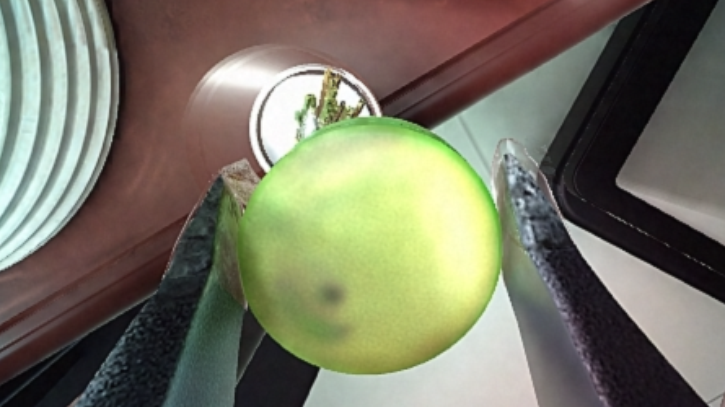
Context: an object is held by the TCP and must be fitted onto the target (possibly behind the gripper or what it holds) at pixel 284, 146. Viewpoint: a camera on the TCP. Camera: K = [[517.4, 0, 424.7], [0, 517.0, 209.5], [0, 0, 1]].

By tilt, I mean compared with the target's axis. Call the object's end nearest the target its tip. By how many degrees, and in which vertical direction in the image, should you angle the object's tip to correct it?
4° down
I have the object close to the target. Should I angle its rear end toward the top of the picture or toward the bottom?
Top
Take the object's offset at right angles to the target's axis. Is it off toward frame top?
No
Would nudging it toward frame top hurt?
No
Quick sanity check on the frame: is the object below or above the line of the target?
Below
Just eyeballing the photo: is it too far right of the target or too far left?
It's too far right.
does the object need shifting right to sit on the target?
no
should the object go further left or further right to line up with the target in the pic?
further left
